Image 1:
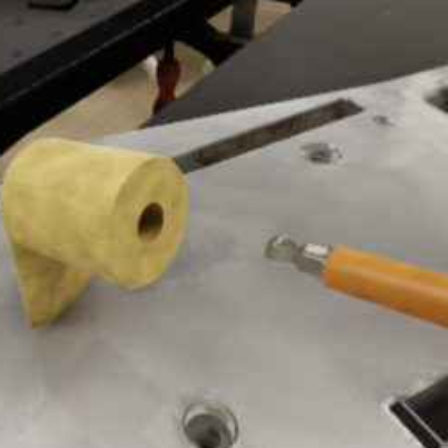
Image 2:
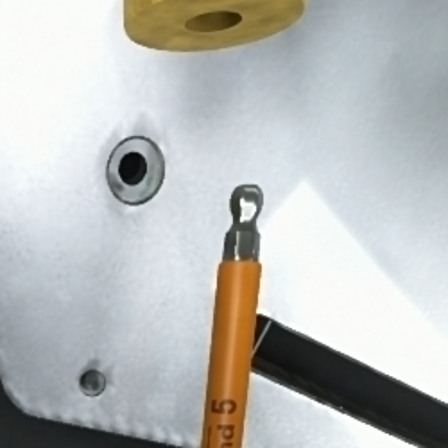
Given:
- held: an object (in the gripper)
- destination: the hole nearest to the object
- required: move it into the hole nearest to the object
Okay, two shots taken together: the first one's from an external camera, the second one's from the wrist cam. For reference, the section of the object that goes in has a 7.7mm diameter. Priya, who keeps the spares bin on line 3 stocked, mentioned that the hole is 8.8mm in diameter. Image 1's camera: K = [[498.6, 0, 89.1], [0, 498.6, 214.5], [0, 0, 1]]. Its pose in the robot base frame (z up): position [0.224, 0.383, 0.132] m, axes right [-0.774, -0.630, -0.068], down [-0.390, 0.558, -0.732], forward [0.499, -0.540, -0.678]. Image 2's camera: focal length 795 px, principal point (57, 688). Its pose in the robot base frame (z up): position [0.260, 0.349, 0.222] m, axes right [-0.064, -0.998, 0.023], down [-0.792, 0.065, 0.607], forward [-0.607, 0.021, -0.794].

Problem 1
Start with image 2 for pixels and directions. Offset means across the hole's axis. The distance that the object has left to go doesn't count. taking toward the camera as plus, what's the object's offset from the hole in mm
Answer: -6.5 mm
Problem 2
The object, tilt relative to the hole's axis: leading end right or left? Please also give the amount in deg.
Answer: Right, 4°
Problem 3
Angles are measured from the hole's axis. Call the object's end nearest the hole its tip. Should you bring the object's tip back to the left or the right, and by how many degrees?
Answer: The left, 4°
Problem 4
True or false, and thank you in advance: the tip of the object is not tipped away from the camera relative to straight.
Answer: False
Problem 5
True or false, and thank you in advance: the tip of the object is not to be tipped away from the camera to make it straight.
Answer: True
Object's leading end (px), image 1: (270, 247)
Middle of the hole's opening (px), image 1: (151, 223)
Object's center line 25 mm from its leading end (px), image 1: (418, 293)
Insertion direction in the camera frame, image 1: [-0.72, -0.21, 0.66]
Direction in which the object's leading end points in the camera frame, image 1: [-0.66, -0.23, 0.71]
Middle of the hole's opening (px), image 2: (213, 22)
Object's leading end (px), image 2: (248, 186)
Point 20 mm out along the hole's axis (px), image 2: (209, 172)
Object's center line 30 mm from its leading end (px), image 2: (229, 373)
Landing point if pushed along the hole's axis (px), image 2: (254, 30)
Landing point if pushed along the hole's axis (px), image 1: (175, 222)
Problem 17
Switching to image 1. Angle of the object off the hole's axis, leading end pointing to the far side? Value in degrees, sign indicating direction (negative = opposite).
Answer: 5
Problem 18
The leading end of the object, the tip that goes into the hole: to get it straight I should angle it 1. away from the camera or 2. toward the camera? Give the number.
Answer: 2
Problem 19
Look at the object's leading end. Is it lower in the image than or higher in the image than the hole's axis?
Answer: Higher
